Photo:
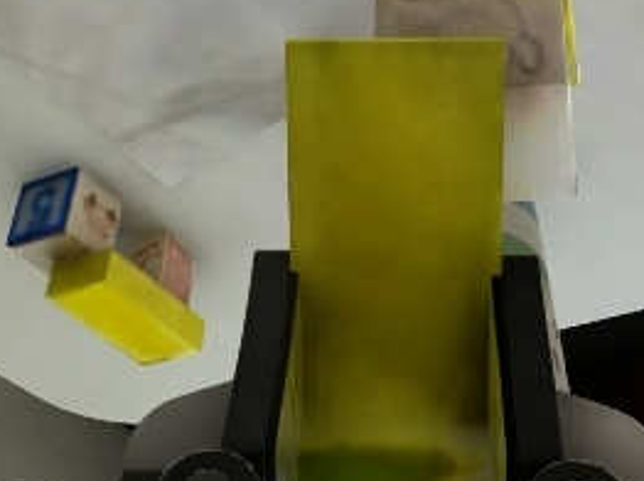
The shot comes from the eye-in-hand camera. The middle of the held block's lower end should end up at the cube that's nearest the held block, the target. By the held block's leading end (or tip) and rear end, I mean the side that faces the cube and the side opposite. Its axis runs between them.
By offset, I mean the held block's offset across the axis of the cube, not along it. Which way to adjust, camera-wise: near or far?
Near.
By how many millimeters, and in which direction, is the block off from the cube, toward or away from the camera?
1 mm away from the camera
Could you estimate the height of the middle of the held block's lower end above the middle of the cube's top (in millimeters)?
10 mm
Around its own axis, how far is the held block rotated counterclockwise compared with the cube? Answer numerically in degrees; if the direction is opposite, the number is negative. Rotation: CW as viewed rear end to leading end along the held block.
-9.1
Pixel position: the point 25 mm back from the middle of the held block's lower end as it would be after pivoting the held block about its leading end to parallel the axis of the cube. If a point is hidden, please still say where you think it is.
x=391, y=360
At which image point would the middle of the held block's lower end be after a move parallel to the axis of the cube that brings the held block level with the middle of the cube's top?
x=398, y=156
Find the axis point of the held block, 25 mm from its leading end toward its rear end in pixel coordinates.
x=393, y=333
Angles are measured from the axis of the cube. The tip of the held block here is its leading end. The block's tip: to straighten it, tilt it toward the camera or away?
Toward, by 14.2°.
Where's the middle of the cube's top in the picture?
x=478, y=151
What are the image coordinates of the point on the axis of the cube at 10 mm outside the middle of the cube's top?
x=479, y=205
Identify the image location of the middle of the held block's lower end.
x=396, y=209
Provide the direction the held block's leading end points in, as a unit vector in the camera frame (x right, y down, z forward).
[0.07, -0.61, 0.79]
